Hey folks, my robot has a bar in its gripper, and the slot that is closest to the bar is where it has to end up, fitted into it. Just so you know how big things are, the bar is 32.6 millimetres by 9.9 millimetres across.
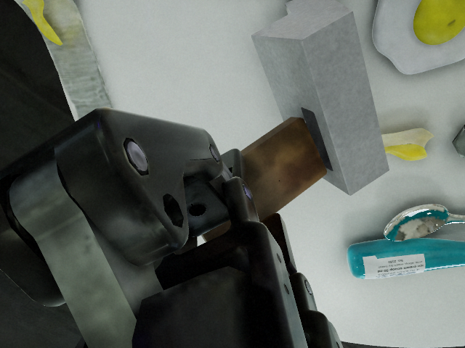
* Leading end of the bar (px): [310, 144]
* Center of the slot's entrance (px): [317, 140]
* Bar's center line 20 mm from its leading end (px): [279, 167]
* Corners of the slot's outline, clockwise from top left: [300, 106], [313, 112], [333, 172], [320, 164]
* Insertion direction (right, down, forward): [0.84, -0.52, 0.14]
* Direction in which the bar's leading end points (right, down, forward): [0.79, -0.56, 0.24]
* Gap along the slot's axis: 2.3 mm
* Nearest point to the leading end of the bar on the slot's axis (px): [313, 142]
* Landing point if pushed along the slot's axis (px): [314, 142]
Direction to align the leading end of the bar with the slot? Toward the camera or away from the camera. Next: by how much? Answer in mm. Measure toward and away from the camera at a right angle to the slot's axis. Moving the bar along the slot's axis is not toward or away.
4.5 mm toward
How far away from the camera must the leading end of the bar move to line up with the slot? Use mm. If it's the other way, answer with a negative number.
-4.5
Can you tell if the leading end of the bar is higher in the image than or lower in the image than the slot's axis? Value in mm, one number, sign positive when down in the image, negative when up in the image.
0.1
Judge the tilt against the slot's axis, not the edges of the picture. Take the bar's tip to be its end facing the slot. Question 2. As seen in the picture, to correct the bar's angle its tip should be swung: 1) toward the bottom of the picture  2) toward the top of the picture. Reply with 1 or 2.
1
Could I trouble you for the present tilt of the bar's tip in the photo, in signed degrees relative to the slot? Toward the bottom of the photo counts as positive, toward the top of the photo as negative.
-4°
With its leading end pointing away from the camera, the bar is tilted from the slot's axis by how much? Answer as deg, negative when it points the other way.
6
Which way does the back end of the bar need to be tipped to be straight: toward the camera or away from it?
The back end needs to be tipped away from the camera.
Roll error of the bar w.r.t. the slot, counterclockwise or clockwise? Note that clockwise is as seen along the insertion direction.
Counterclockwise
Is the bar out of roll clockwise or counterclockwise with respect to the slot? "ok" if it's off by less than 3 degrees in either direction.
Counterclockwise
